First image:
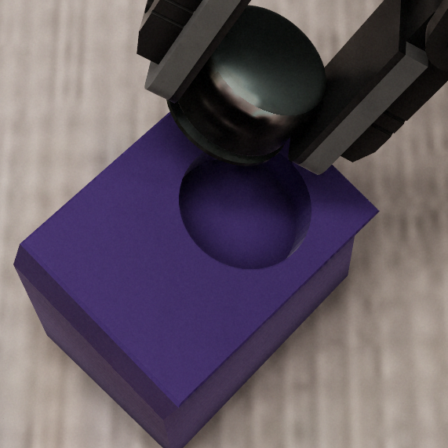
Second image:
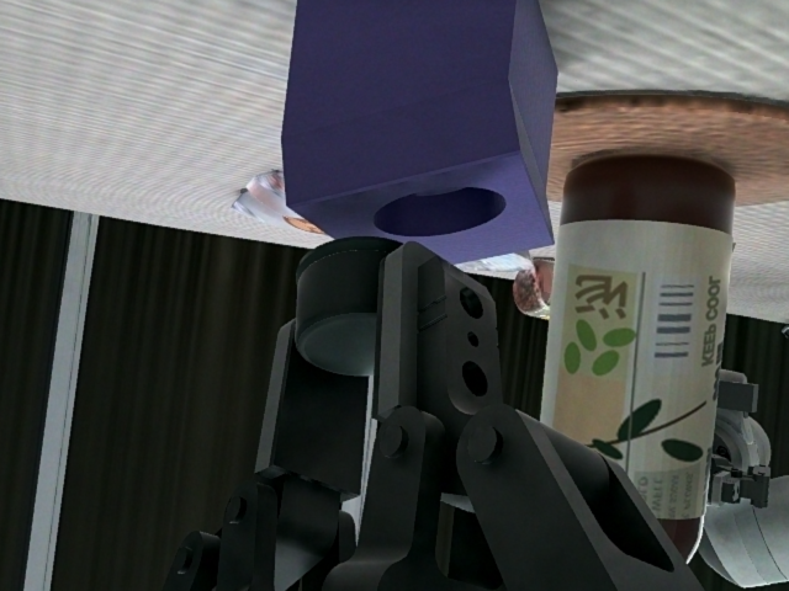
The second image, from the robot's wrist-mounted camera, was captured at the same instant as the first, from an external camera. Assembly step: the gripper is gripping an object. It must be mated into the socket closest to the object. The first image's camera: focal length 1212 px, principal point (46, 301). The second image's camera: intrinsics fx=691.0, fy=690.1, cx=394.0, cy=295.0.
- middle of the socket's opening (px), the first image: (245, 204)
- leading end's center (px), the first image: (226, 107)
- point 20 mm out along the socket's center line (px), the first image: (271, 171)
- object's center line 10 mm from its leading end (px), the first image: (250, 80)
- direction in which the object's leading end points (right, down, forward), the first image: [-0.36, 0.44, 0.82]
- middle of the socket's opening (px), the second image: (439, 214)
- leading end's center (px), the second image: (363, 276)
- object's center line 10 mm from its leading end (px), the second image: (364, 315)
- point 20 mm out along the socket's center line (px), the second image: (450, 298)
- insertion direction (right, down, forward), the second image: [-0.11, -0.96, 0.24]
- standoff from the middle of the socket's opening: 13.2 mm
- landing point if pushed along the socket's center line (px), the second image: (357, 220)
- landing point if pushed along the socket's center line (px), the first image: (211, 131)
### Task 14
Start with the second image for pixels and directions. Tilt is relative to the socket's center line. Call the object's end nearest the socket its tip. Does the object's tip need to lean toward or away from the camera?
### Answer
It needs to lean toward the camera.
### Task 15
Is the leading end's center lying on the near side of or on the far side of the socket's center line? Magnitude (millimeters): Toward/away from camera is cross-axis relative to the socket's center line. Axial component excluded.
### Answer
1.9 mm to the near side
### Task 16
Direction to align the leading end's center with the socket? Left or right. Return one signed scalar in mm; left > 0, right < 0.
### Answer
-18.5
